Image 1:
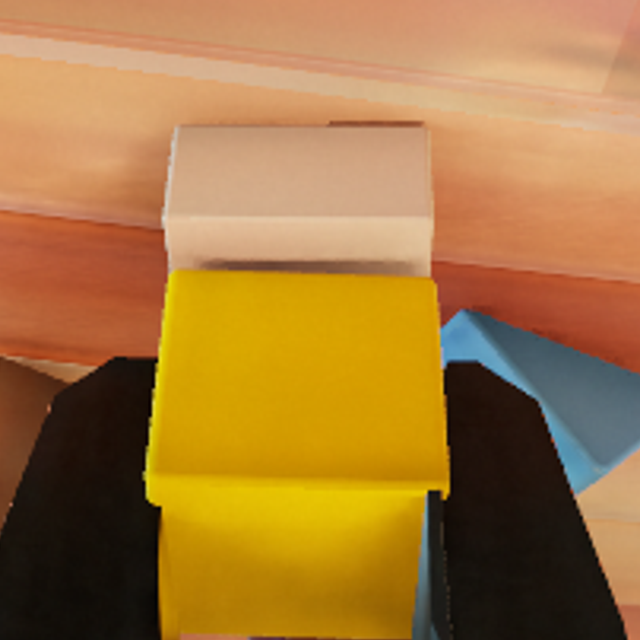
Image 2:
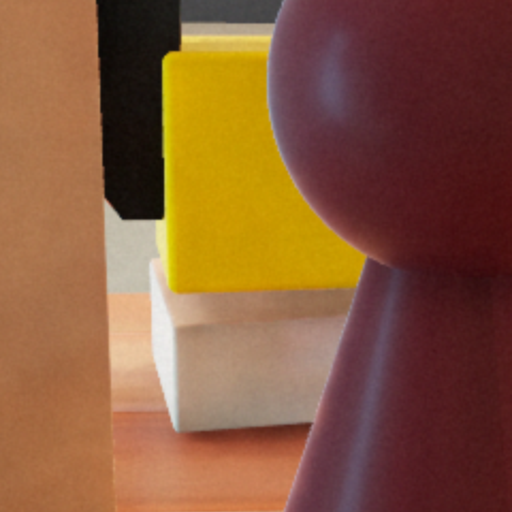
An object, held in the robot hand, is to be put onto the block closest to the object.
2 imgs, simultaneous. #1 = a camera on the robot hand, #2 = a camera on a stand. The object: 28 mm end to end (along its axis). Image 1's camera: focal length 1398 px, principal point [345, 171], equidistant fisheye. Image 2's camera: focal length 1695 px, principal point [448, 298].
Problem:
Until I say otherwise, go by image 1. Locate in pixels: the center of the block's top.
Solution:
[300, 304]

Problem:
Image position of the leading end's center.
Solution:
[299, 357]

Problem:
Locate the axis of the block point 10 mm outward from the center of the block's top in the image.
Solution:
[297, 378]

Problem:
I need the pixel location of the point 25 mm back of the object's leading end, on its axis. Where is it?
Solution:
[295, 543]

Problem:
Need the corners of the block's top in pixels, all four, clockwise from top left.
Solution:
[160, 217], [435, 220], [423, 379], [183, 377]

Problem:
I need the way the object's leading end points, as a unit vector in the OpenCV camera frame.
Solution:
[0.00, -0.66, 0.75]

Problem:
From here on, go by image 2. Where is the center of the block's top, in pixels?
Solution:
[269, 283]

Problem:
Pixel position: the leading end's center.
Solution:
[275, 268]

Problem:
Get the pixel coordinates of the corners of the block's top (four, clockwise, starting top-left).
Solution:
[148, 257], [355, 247], [402, 311], [170, 325]

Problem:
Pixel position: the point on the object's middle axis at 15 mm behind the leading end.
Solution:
[273, 150]

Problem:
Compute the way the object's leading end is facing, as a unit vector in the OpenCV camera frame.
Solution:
[-0.01, 0.98, 0.22]

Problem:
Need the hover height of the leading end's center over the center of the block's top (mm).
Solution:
3.6 mm

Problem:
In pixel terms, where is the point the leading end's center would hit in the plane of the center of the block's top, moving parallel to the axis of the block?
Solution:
[275, 295]

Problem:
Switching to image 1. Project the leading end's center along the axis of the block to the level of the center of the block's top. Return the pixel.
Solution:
[300, 331]

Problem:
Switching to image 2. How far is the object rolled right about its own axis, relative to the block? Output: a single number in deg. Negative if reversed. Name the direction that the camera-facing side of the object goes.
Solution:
-3

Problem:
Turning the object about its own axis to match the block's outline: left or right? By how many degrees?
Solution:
right, 3 deg

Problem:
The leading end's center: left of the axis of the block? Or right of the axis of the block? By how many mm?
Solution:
right, 0.7 mm

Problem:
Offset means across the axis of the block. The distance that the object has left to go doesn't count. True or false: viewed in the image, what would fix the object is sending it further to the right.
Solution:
False

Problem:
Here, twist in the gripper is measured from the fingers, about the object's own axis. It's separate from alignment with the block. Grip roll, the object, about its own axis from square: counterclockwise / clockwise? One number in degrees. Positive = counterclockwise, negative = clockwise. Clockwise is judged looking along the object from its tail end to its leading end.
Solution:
-2

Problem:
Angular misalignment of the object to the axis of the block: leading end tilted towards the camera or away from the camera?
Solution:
towards

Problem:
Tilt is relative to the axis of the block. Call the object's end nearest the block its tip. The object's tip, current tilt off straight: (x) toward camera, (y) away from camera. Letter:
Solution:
x

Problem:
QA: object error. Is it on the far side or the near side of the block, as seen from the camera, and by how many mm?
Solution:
Near side, 4.9 mm

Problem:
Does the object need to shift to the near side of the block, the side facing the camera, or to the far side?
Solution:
far

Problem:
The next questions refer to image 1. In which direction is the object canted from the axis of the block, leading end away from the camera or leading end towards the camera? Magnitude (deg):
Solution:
away, 6 deg

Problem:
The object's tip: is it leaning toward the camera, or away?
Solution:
away

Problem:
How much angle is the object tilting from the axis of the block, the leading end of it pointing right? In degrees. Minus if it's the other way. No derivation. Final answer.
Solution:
0

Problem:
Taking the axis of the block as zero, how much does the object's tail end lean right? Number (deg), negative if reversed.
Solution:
0
